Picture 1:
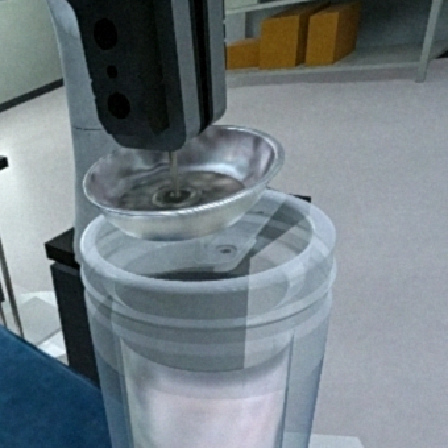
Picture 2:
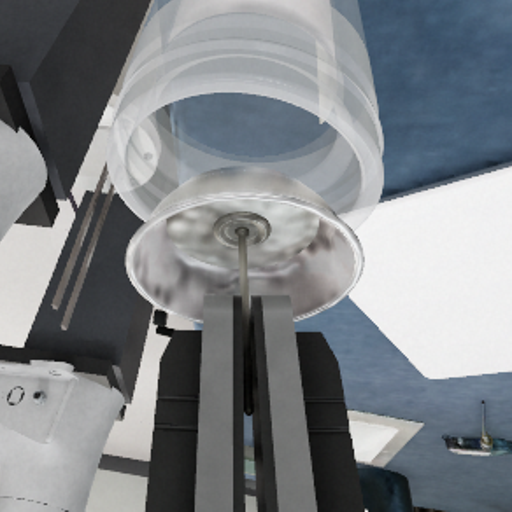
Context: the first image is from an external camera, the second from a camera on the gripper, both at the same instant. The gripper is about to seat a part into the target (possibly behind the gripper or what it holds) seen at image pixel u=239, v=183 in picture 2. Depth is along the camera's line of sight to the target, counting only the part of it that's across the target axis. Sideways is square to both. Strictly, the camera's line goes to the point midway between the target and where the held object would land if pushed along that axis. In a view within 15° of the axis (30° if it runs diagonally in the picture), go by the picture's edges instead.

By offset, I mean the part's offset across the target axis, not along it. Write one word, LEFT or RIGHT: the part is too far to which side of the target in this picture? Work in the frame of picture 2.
RIGHT

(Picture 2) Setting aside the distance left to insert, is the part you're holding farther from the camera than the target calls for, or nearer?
Farther

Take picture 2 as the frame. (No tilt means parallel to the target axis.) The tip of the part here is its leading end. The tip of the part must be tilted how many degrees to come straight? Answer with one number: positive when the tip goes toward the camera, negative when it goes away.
+2°

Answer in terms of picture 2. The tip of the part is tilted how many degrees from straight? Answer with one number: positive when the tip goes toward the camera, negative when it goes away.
-2°

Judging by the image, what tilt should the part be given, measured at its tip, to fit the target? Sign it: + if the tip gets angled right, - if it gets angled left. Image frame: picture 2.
7°

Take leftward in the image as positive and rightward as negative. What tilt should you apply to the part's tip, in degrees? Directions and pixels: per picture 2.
-7°
